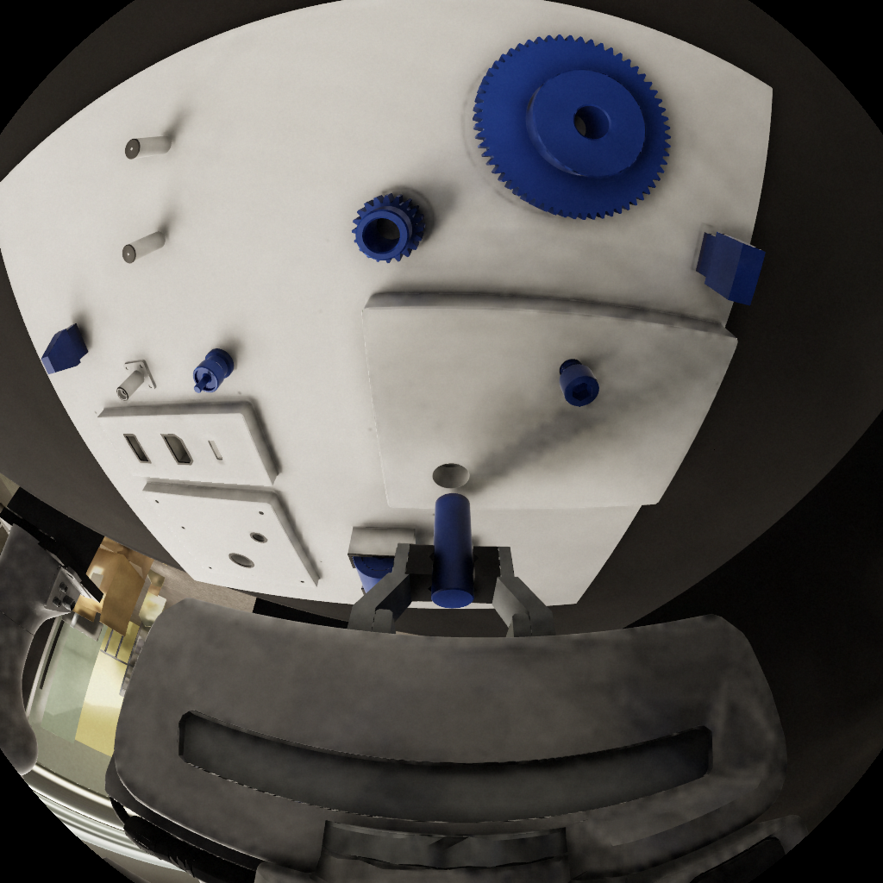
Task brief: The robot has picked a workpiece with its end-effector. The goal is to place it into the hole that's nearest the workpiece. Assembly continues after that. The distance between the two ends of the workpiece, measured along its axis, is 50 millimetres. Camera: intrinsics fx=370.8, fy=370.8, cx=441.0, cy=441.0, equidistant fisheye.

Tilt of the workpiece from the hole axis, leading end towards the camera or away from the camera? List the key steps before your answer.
If it were straight, the workpiece would be seen about 52° from end-on
It's seen about 47° from end-on
Its back end leans 52 - 47 = 5° towards the camera, so its leading end points away from the camera
Answer: Away
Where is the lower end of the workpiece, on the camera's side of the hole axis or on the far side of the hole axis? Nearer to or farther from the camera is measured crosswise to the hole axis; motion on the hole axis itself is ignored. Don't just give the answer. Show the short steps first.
Leading end at (452, 504), hole at (450, 476)
Gap along the axis ≈ 8.4 mm
Pushed straight in, it lands at (452, 490)
Its miss has a component of 14.5 px away from the camera
Scale that way ≈ 1.41 px/mm
Offset = 14.5 / 1.41 = 10.3 mm
Answer: Far side
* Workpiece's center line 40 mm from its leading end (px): (452, 577)
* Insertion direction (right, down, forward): [0.02, -0.67, 0.74]
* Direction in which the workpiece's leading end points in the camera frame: [0.02, -0.60, 0.80]
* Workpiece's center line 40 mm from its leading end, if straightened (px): (452, 582)
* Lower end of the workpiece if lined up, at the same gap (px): (450, 490)
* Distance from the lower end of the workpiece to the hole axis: 10.3 mm
